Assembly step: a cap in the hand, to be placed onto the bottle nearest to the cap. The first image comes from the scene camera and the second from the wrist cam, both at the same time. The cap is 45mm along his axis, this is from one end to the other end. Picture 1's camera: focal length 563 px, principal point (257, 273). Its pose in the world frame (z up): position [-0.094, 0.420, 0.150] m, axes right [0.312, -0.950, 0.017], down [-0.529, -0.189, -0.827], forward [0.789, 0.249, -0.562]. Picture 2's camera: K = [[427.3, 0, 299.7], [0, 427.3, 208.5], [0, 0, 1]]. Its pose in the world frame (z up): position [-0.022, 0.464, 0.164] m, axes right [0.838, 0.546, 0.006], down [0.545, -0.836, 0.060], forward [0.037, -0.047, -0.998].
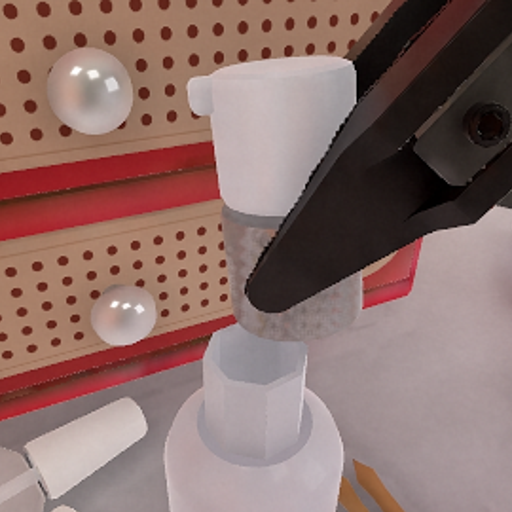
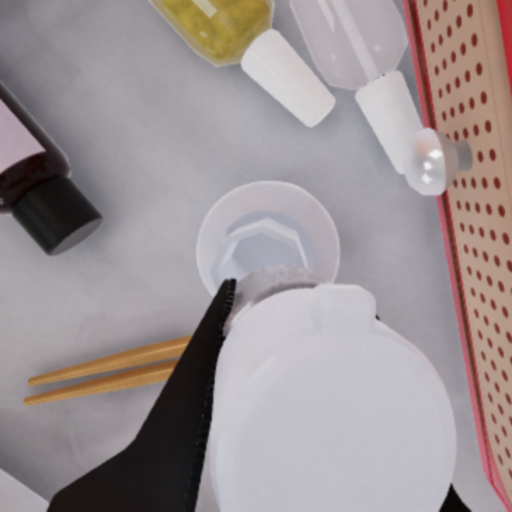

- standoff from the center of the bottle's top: 5 mm
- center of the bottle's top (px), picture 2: (259, 274)
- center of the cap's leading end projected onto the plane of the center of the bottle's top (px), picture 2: (281, 319)
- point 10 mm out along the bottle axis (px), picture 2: (254, 286)
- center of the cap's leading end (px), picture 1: (297, 308)
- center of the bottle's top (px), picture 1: (256, 352)
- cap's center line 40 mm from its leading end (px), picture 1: (281, 96)
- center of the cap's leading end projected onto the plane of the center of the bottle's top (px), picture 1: (296, 329)
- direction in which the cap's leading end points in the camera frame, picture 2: [-0.17, 0.01, 0.99]
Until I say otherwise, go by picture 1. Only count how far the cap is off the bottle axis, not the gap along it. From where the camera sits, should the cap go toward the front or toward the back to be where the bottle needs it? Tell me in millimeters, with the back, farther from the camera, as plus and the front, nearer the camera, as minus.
-7 mm
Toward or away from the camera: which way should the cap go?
Toward the camera
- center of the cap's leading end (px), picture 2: (280, 328)
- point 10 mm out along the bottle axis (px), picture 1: (256, 310)
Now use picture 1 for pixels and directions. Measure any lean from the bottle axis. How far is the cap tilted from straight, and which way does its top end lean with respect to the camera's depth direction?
8 degrees, top end away from the camera
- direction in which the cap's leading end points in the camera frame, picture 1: [0.10, 0.89, 0.44]
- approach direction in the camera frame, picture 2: [-0.01, -0.06, 1.00]
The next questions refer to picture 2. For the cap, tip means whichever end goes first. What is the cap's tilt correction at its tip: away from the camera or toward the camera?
The tip needs 6° toward the camera.
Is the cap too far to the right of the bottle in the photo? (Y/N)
Y
